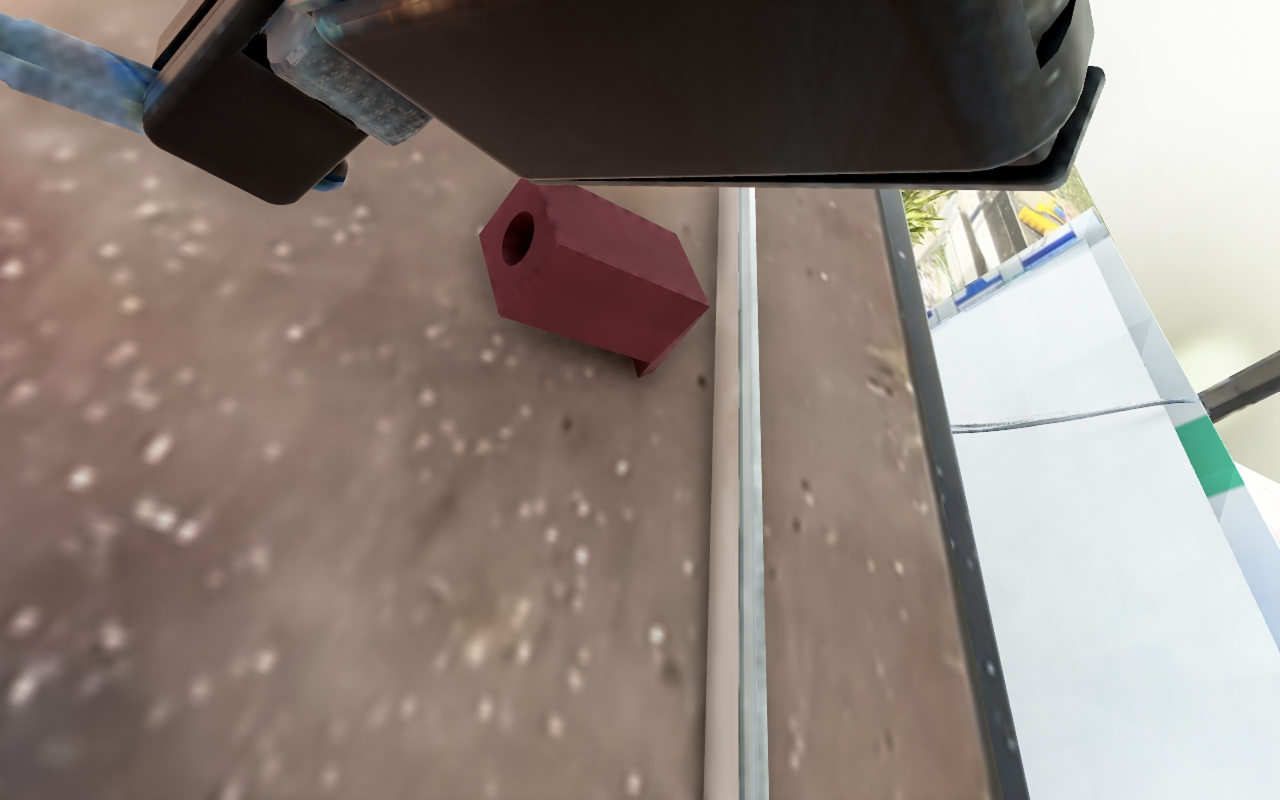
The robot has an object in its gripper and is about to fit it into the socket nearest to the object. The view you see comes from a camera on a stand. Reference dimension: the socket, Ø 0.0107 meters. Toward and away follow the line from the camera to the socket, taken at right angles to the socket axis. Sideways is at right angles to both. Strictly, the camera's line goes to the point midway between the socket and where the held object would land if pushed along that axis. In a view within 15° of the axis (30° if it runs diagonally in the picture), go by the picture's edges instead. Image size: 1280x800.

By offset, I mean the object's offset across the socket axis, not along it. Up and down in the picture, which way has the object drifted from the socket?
Down

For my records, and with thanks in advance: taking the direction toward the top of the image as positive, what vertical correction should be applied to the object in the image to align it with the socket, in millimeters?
+1.0 mm

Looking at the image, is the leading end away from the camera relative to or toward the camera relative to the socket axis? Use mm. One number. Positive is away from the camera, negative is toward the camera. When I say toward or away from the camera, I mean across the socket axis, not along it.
+1.7

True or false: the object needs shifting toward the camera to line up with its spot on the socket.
True

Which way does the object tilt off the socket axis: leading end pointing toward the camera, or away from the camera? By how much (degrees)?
toward, 0.5 degrees

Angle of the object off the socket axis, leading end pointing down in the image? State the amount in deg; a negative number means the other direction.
-1.1
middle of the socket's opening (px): [517, 238]
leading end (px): [342, 174]
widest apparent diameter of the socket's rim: 57 px
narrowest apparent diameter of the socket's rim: 28 px
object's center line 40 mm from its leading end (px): [28, 57]
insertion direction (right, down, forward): [0.73, 0.19, 0.66]
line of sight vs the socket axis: 61.1 degrees
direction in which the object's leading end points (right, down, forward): [0.74, 0.18, 0.65]
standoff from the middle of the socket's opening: 32.8 mm
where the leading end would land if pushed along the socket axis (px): [511, 241]
